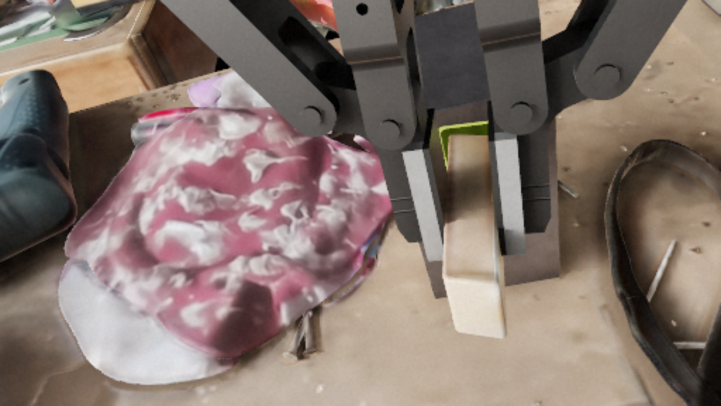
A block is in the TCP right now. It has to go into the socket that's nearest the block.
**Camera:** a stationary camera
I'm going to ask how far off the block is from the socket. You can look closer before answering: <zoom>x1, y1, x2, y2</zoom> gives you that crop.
<zoom>310, 30, 640, 360</zoom>
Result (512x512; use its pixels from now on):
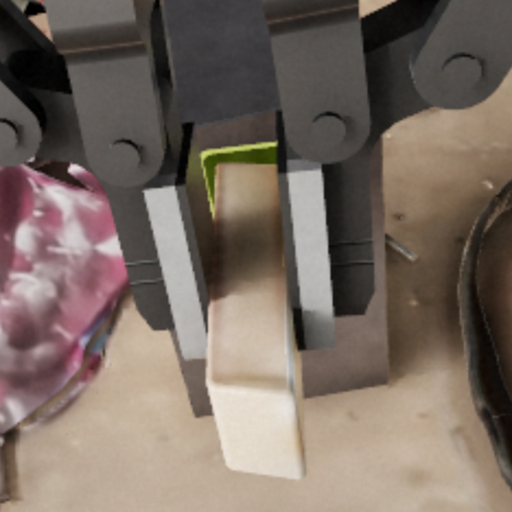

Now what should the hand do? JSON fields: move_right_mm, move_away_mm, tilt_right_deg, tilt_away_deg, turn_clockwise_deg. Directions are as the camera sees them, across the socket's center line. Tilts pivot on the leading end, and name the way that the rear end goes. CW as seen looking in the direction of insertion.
{"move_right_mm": 0.5, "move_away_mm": 2.0, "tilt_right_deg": 8, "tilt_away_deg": 10, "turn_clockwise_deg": 0}
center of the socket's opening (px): (257, 192)
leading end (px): (255, 196)
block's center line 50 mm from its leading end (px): (251, 362)
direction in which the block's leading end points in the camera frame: [0.16, -0.62, 0.77]
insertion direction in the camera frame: [-0.04, -0.72, 0.69]
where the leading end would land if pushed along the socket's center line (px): (253, 186)
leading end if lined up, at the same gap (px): (259, 202)
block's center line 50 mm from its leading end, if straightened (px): (303, 388)
